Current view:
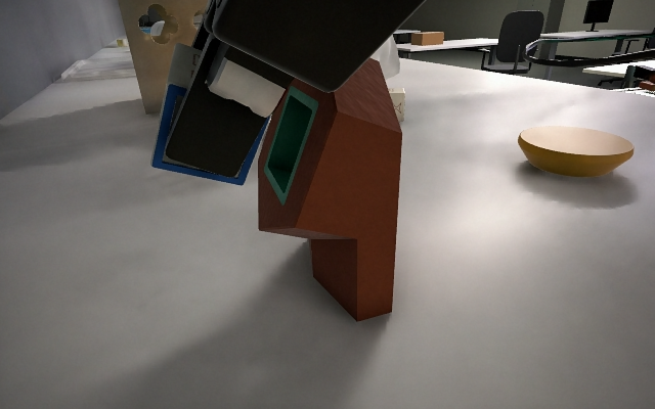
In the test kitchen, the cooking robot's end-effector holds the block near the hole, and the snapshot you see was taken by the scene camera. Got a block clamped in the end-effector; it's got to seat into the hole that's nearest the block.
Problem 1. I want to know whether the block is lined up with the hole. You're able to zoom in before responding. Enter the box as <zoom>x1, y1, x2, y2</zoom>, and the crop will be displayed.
<zoom>120, 0, 390, 270</zoom>
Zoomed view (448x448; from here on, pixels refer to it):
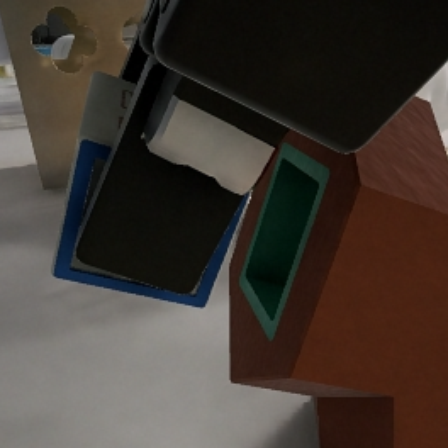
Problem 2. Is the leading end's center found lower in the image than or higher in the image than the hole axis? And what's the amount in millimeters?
higher, 1.3 mm
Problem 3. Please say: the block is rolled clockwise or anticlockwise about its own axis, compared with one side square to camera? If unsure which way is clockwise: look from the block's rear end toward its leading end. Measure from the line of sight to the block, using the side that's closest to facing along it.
clockwise
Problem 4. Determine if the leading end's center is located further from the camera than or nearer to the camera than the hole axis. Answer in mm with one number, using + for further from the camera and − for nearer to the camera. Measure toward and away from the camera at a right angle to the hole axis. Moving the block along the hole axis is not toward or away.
-3.3
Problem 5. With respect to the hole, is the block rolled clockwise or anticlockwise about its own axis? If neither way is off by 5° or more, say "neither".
clockwise
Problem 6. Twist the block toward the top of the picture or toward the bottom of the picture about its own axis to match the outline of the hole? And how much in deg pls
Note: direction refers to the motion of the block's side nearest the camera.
up, 18°
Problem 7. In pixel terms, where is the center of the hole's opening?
[277, 235]
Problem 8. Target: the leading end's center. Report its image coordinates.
[223, 213]
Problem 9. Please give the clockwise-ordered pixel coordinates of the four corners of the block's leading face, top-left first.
[240, 118], [255, 188], [206, 312], [200, 232]
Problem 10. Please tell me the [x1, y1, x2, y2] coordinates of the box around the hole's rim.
[244, 156, 320, 323]
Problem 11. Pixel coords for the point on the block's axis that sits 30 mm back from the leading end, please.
[72, 171]
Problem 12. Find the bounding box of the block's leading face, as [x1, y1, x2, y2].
[200, 118, 255, 312]
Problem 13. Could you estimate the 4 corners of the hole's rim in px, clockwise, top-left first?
[282, 156], [320, 183], [272, 323], [244, 275]
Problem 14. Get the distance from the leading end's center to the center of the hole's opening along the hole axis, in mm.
13.7 mm
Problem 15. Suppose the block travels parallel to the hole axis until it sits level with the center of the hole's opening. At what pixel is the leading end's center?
[283, 230]
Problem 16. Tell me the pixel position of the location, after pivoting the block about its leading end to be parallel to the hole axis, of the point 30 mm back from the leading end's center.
[72, 169]
